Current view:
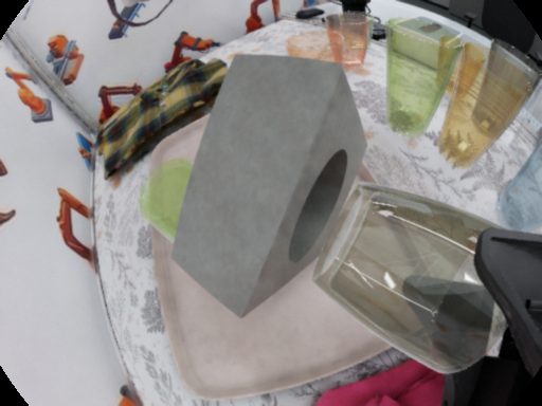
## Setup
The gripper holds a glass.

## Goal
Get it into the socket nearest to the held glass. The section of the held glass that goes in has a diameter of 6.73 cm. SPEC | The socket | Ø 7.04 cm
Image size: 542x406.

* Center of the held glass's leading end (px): (339, 232)
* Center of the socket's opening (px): (322, 208)
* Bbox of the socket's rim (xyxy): [288, 149, 347, 263]
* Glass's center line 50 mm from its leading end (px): (428, 277)
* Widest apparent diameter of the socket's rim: 125 px
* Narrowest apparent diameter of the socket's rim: 29 px
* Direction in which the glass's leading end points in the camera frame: [-0.80, -0.40, 0.45]
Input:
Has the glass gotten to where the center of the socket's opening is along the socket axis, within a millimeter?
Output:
No
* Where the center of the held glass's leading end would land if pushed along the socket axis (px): (310, 218)
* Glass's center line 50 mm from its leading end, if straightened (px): (427, 277)
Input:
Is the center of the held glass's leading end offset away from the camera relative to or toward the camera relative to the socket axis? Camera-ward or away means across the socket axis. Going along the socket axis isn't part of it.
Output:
Toward
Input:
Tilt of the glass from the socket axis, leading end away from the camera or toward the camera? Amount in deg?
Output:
Away, 2°
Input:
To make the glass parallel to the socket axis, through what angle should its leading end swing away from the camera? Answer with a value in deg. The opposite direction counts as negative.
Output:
-2
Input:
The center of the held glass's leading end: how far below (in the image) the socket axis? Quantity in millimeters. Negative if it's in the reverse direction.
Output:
7.5
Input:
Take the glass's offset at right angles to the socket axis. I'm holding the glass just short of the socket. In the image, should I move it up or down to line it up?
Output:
up
